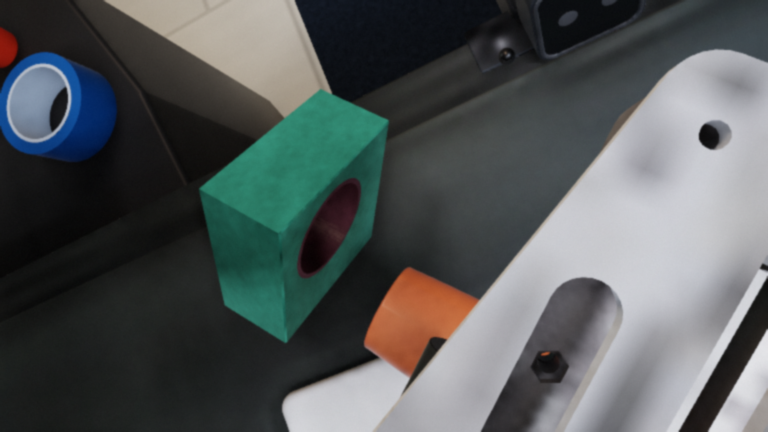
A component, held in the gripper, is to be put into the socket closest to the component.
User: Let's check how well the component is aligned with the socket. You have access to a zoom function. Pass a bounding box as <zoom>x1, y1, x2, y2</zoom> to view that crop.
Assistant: <zoom>200, 110, 500, 410</zoom>
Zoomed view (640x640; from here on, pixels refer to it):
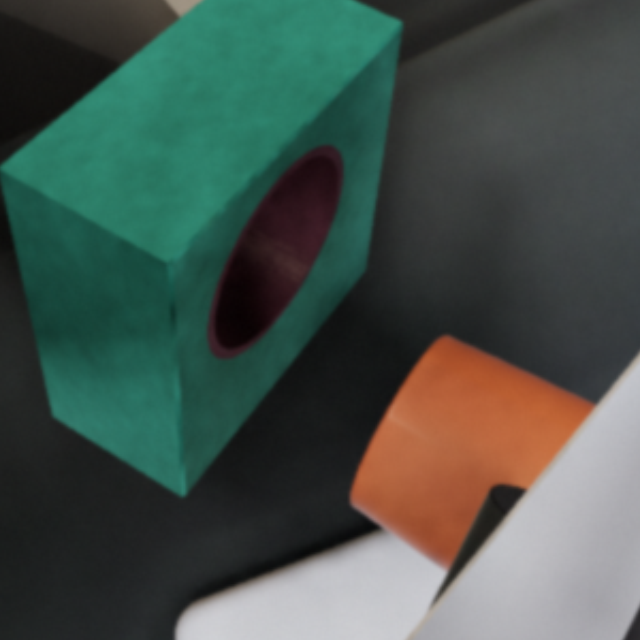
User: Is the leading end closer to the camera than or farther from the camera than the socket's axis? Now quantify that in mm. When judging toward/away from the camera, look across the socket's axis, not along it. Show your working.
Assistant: Leading end at (399,418), socket at (279,253)
Gap along the axis ≈ 32.5 mm
Pushed straight in, it lands at (248,333)
Its miss has a component of 12.2 px farther from the camera
Scale that way ≈ 1.77 px/mm
Offset = 12.2 / 1.77 = 6.9 mm
Answer: 6.9 mm farther
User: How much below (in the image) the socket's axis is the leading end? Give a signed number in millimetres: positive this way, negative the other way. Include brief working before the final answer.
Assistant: Leading end at (399,418), socket at (279,253)
Gap along the axis ≈ 32.5 mm
Pushed straight in, it lands at (248,333)
Its miss has a component of 84.9 px down in the image
Scale that way ≈ 5.5 px/mm
Offset = 84.9 / 5.5 = 15.4 mm
Answer: 15.4
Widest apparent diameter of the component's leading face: 196 px
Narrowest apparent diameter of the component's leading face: 30 px
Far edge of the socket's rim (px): (306,272)
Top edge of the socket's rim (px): (332,158)
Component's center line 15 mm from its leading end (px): (473,461)
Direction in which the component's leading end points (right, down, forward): [-0.86, -0.45, 0.24]
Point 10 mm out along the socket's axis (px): (326,278)
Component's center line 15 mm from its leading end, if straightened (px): (473,460)
